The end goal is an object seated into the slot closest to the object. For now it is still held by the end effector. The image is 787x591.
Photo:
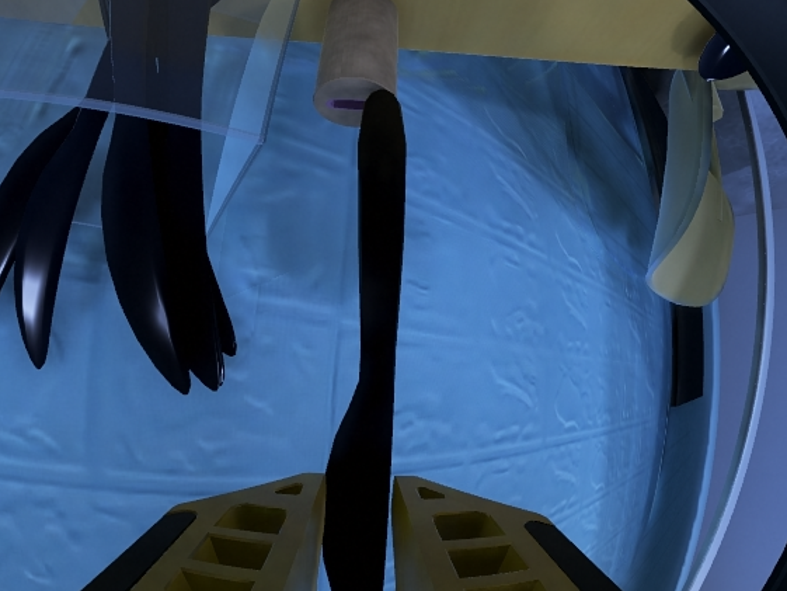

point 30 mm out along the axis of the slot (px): [347, 182]

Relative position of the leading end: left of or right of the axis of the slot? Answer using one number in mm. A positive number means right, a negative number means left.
8.8

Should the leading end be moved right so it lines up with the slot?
no

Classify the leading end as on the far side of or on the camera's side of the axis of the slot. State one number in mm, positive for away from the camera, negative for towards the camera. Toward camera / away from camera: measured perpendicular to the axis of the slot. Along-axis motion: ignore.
-9.6

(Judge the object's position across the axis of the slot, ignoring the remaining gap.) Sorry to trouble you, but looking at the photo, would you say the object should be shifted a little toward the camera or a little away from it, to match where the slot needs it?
away
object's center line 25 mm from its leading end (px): [380, 157]
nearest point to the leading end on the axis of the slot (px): [354, 107]
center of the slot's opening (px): [354, 104]
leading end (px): [382, 91]
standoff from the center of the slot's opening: 1.2 mm

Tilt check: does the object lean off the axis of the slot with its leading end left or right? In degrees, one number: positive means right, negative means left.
-0.4

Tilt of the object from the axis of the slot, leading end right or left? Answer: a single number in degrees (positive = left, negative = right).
0.4

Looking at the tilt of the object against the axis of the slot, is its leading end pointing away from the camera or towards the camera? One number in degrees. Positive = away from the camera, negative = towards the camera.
1.2
